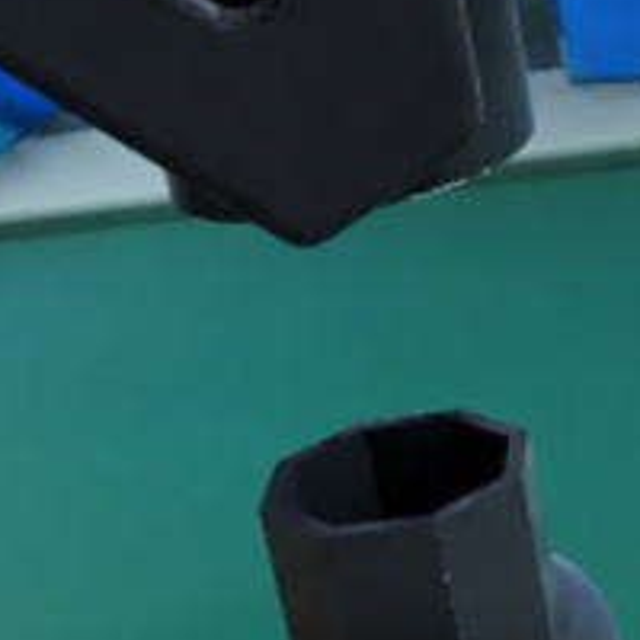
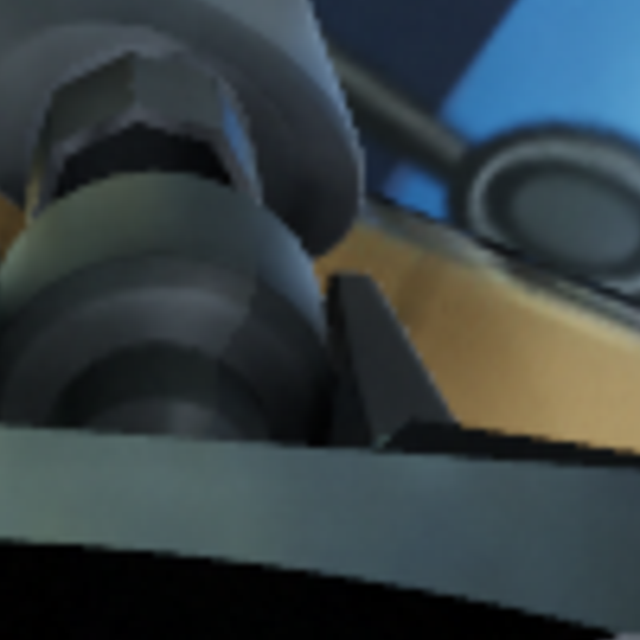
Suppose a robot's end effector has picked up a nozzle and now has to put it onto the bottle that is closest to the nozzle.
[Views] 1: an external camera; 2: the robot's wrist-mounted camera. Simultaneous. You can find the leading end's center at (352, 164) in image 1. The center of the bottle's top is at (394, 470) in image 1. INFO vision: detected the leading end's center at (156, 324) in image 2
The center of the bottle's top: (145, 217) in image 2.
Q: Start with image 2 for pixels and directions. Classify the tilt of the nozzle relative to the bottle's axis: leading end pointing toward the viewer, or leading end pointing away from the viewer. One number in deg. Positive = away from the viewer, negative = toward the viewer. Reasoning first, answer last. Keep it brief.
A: If it were straight, the nozzle would be seen about 28° from end-on
It's seen about 27° from end-on
Its back end leans 28 - 27 = 1° toward the viewer, so its leading end points away from the viewer
=> 1
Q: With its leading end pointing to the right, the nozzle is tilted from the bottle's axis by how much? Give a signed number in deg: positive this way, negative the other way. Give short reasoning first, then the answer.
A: Leading end at (156, 324)
10 mm back along its center line: (157, 387)
If it were straight, that would be at (161, 387)
The difference has a component of 4.3 px to the left
At about 13.57 px/mm, that's 4.3 / 13.57 = 0.3 mm
Its back end leans asin(0.3 / 10) = 2° that way, so its leading end points to the right
=> 2
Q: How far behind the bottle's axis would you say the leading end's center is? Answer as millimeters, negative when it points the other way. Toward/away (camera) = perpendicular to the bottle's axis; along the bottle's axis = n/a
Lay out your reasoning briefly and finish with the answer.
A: Image 2: leading end at (156, 324), bottle at (145, 217)
Image 1: leading end at (352, 164), bottle at (394, 470)
Let g be the gap along the axis, d the offset away from image 2's camera, and s the offset to the right in image 2
s ≈ 0.1 mm
In image 2 it looks 8.4 mm out along the axis: 0.41 g + 0.91 d = 8.4
In image 1 it looks 21.6 mm out along the axis: 0.91 g - 0.08 d - 0.4 s = 21.6
Solving: g = 23.7 mm, d = -1.4 mm
=> -1.4
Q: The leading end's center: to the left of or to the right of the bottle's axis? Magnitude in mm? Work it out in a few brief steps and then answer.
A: Leading end at (156, 324), bottle at (145, 217)
Gap along the axis ≈ 23.5 mm
Pushed straight on, it lands at (145, 201)
Its miss has a component of 1.7 px to the right
Scale that way ≈ 11.25 px/mm
Offset = 1.7 / 11.25 = 0.2 mm
=> right, 0.2 mm
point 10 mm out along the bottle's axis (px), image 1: (368, 346)
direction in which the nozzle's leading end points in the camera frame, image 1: [0.21, 0.92, 0.34]
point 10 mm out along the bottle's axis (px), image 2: (149, 266)
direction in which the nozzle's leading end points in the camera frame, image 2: [-0.01, -0.51, 0.86]
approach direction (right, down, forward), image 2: [-0.04, -0.51, 0.86]
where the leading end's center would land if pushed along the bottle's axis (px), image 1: (414, 465)
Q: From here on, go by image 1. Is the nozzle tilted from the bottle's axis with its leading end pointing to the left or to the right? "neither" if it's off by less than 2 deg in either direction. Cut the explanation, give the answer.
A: neither
